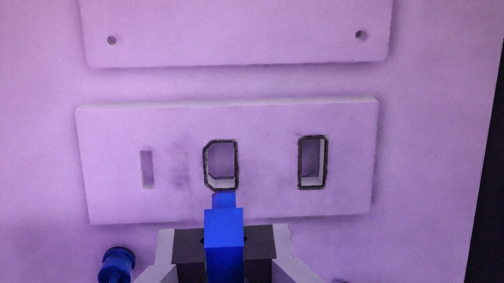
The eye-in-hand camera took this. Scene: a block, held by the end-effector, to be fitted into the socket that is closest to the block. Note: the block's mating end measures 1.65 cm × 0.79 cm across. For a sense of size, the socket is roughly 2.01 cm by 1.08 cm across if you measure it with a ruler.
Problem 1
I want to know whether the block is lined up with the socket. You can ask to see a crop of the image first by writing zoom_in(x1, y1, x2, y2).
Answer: zoom_in(80, 73, 290, 283)
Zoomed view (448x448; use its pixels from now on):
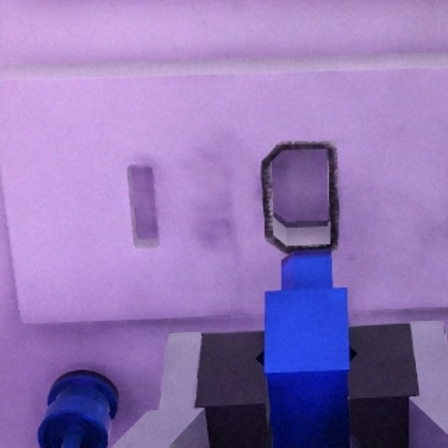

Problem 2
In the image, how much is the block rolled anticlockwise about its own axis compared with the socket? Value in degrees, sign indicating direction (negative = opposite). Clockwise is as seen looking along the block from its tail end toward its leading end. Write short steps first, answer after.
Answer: Across its leading end, its midline runs from (283, 286) to (332, 284)
Matched to the socket, that would run from (283, 285) to (332, 284)
So it's rolled about 1° anticlockwise
=> 1

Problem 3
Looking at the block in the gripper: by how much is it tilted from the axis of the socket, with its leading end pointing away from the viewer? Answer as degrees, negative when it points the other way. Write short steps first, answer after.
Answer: If it were straight, the block would be seen about 29° from end-on
It's seen about 47° from end-on
Its tail end leans 47 - 29 = 18° away from the viewer, so its leading end points toward the viewer
=> -18

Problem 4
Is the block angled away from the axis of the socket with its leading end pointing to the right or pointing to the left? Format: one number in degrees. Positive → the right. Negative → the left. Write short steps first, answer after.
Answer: Leading end at (307, 285)
20 mm back along its center line: (309, 385)
If it were straight, that would be at (310, 351)
The difference has a component of 1.5 px to the left
At about 6.87 px/mm, that's 1.5 / 6.87 = 0.2 mm
Its tail end leans asin(0.2 / 20) = 1° that way, so its leading end points to the right
=> 1

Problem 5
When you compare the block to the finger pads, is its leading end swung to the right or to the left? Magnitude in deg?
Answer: 0°

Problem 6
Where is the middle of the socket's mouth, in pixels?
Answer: (300, 199)

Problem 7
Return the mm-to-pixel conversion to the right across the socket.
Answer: 5.4

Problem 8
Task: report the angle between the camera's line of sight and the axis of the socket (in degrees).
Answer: 24°

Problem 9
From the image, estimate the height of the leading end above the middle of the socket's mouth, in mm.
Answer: 33.0 mm

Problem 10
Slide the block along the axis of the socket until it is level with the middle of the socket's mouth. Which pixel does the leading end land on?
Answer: (304, 200)
